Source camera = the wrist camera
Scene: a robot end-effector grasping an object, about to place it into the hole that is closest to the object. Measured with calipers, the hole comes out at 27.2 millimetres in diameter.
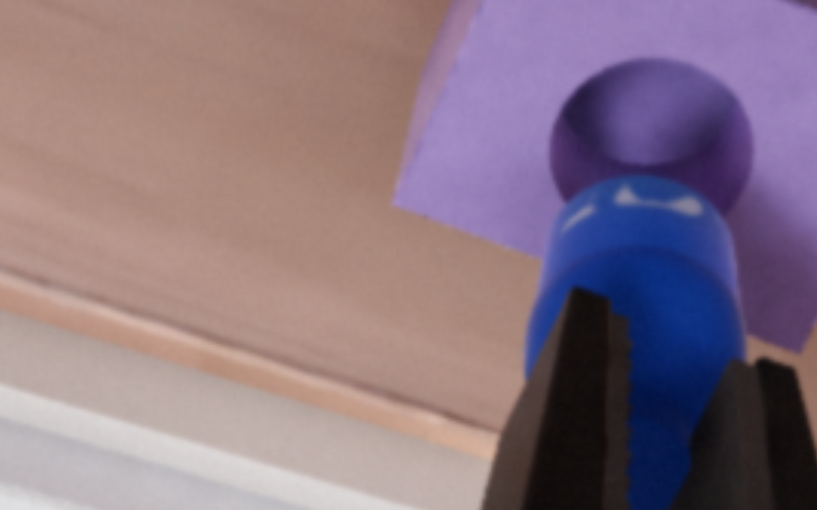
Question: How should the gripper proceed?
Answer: Tilt the object's tail end 2.5 degrees right and 5.2 degrees towards the camera, pivoting on its leading end. Move the object 2.2 mm right and 5.3 mm towards the camera. Then push it straight in.
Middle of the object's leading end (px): (639, 253)
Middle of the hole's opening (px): (651, 152)
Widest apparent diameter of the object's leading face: 189 px
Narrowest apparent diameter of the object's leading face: 158 px
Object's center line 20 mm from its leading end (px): (635, 351)
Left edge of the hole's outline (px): (549, 158)
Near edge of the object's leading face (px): (634, 171)
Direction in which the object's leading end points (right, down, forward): [-0.02, -0.42, 0.91]
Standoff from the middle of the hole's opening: 17.6 mm
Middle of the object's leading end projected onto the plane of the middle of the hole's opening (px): (637, 189)
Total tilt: 5.8 degrees
